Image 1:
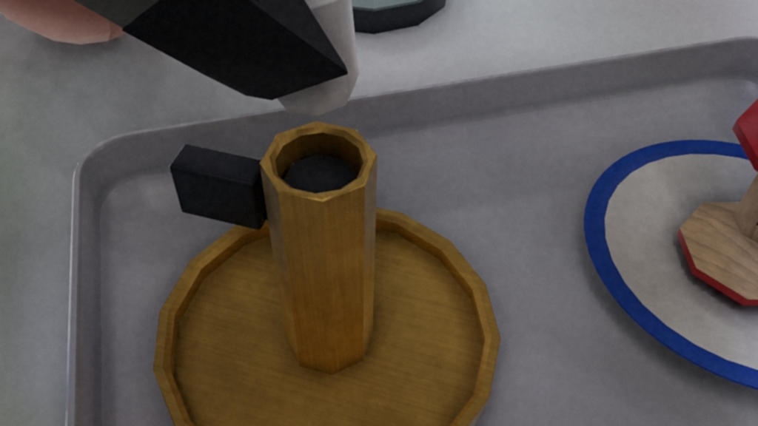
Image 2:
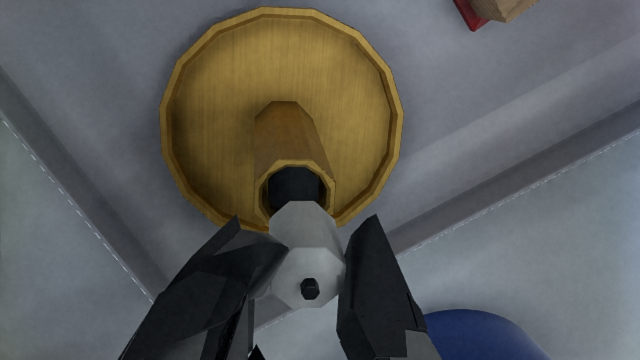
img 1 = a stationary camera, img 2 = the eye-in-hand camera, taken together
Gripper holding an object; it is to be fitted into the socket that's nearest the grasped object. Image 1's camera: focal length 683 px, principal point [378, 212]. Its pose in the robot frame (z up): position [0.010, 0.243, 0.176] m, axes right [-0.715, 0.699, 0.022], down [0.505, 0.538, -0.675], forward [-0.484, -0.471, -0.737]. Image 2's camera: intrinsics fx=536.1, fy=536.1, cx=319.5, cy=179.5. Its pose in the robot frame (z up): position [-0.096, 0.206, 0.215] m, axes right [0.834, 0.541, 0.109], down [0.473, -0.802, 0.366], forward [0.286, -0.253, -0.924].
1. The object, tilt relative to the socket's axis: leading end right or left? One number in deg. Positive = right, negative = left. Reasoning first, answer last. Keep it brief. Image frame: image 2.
Leading end at [300, 225]
20 mm back along its center line: [307, 273]
If it were straight, that would be at [307, 266]
The difference has a component of 1.3 px left
At about 4.63 px/mm, that's 1.3 / 4.63 = 0.3 mm
Its tail end leans asin(0.3 / 20) = 1° that way, so its leading end points right
=> 1
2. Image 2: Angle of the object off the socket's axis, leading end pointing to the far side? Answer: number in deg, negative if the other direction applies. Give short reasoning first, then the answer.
If it were straight, the object would be seen about 27° from end-on
It's seen about 32° from end-on
Its tail end leans 32 - 27 = 5° to the far side, so its leading end points to the near side
=> -5
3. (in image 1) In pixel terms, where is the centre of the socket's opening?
[319, 158]
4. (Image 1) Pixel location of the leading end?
[315, 92]
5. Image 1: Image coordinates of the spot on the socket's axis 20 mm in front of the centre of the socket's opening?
[314, 80]
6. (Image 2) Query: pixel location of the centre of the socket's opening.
[294, 198]
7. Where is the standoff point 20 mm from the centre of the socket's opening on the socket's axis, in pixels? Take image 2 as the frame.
[300, 230]
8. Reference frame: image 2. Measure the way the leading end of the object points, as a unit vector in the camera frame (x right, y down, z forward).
[-0.11, -0.45, 0.89]
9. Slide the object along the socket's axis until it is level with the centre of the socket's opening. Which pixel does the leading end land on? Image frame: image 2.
[295, 197]
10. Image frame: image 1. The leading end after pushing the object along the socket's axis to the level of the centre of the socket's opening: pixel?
[319, 159]
